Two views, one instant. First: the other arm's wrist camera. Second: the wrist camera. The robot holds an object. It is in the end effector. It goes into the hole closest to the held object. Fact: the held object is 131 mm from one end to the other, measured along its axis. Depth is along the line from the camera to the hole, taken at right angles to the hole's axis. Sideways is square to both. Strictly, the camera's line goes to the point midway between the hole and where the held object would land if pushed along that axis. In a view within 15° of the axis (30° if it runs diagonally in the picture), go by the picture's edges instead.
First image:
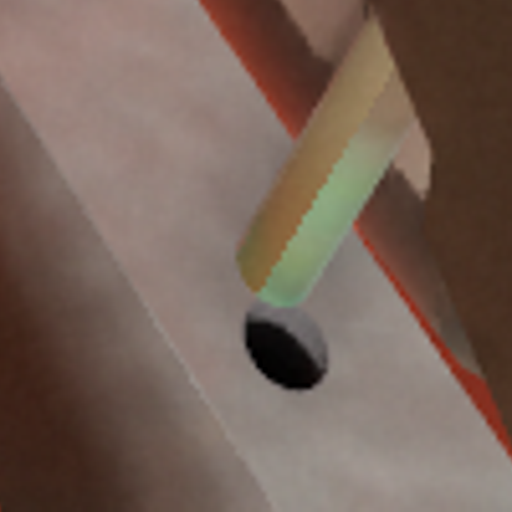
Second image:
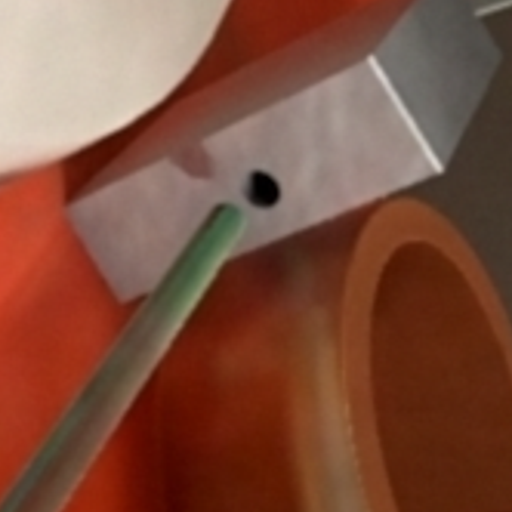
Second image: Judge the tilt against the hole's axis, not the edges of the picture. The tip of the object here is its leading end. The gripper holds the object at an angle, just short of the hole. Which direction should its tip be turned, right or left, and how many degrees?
Right, 3 degrees

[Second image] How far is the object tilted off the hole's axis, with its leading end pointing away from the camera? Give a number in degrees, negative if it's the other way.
-1
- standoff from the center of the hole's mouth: 7.2 mm
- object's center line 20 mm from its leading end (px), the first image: [324, 181]
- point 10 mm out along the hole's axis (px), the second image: [240, 215]
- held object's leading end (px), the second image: [228, 217]
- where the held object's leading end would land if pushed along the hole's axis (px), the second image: [243, 199]
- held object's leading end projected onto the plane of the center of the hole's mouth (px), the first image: [251, 299]

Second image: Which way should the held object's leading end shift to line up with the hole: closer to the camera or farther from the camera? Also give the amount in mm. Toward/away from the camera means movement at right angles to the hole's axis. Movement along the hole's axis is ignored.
4.2 mm closer

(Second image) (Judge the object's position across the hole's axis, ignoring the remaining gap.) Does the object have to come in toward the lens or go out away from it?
in
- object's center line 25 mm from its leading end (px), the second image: [172, 299]
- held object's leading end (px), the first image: [272, 267]

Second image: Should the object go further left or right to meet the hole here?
right

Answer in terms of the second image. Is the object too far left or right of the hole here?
left
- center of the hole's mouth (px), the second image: [260, 189]
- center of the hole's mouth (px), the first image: [285, 345]

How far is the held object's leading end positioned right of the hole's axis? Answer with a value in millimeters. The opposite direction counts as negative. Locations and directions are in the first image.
-2.2
